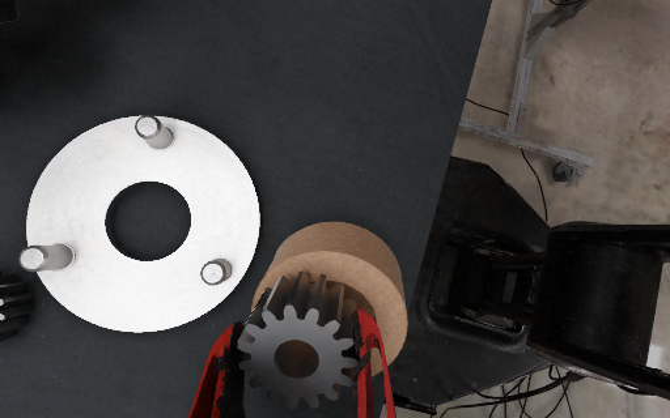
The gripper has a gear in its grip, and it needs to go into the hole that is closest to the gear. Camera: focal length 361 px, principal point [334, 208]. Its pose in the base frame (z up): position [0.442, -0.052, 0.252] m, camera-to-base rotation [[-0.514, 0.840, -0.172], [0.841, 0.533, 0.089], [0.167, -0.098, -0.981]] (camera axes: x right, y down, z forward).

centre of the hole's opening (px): [327, 323]
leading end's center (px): [307, 317]
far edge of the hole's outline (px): [318, 361]
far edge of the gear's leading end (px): [298, 360]
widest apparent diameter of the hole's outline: 98 px
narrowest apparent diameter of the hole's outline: 81 px
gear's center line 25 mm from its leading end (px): [296, 358]
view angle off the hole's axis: 37 deg
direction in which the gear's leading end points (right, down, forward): [0.08, -0.27, 0.96]
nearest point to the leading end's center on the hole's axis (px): [324, 340]
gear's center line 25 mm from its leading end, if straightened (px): [295, 361]
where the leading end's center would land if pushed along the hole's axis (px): [312, 302]
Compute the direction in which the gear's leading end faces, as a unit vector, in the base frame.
[-0.43, 0.01, -0.90]
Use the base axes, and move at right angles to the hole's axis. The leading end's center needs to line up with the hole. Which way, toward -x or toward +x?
+x
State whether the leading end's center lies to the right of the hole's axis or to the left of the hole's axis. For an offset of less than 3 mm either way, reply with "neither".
left
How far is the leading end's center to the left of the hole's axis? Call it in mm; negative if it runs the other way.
9
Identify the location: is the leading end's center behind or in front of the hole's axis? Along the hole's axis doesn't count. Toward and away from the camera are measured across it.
in front
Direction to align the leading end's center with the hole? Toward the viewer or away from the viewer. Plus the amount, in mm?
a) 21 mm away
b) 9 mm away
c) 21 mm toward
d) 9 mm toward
b
